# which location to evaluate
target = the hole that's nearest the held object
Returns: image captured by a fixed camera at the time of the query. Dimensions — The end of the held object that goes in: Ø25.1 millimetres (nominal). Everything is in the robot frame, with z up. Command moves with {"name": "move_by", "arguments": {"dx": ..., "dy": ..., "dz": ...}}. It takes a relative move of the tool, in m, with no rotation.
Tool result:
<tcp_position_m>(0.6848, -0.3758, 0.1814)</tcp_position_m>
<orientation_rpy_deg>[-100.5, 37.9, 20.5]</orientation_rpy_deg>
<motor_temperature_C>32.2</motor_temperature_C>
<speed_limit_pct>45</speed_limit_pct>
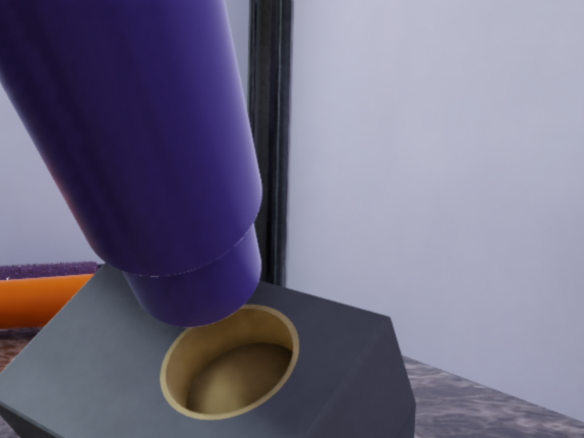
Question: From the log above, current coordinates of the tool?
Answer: (0.6848, -0.3758, 0.1814)
